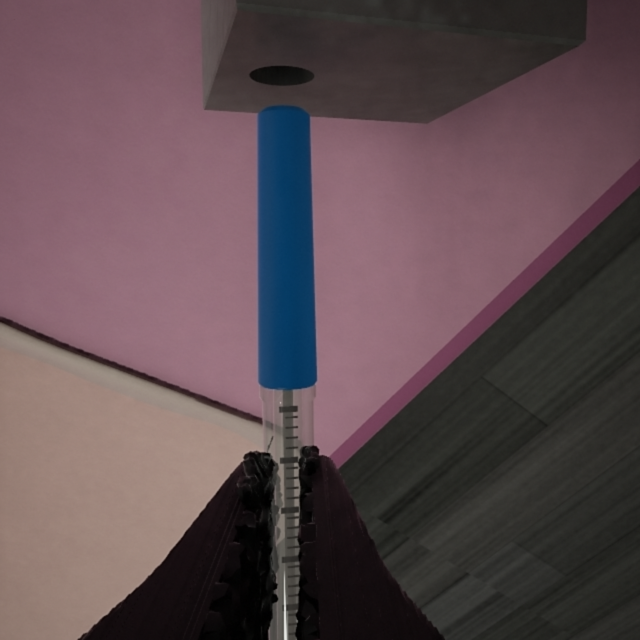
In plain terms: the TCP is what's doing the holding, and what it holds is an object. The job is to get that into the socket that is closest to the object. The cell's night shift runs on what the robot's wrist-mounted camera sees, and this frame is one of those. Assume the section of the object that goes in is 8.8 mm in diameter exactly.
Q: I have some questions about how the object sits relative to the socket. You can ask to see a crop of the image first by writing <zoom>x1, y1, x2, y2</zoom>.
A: <zoom>120, 0, 480, 360</zoom>
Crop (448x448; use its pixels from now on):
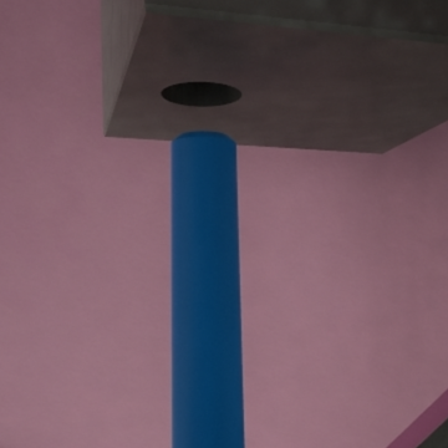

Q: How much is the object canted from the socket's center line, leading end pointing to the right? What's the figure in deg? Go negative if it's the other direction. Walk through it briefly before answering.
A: Leading end at [203, 137]
30 mm back along its center line: [207, 389]
If it were straight, that would be at [205, 389]
The difference has a component of 1.5 px to the right
At about 8.18 px/mm, that's 1.5 / 8.18 = 0.2 mm
Its back end leans asin(0.2 / 30) = 0° that way
Answer: 0

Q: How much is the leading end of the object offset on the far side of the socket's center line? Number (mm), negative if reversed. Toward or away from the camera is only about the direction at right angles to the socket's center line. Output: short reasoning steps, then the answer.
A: Leading end at [203, 137], socket at [201, 94]
Gap along the axis ≈ 5.3 mm
Pushed straight in, it lands at [203, 90]
Its miss has a component of 3.9 px nearer to the camera
Scale that way ≈ 2.61 px/mm
Offset = 3.9 / 2.61 = 1.5 mm
Answer: -1.5
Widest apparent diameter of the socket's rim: 81 px
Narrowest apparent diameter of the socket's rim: 25 px
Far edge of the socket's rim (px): [201, 106]
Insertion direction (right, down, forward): [0.00, -1.00, -0.09]
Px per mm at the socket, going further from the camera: 2.6
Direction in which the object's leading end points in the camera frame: [-0.01, -0.99, -0.11]
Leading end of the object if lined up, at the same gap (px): [201, 140]
